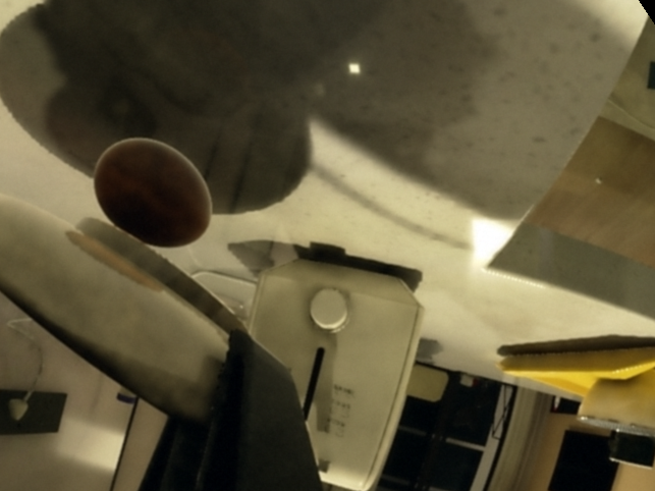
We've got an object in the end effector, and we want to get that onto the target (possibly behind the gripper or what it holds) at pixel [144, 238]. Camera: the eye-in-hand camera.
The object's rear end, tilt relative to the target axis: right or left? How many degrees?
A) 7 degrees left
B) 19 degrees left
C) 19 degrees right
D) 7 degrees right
B
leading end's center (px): [167, 282]
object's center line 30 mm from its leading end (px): [124, 340]
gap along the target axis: 14.8 mm
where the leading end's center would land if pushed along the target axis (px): [177, 249]
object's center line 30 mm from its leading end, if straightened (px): [146, 350]
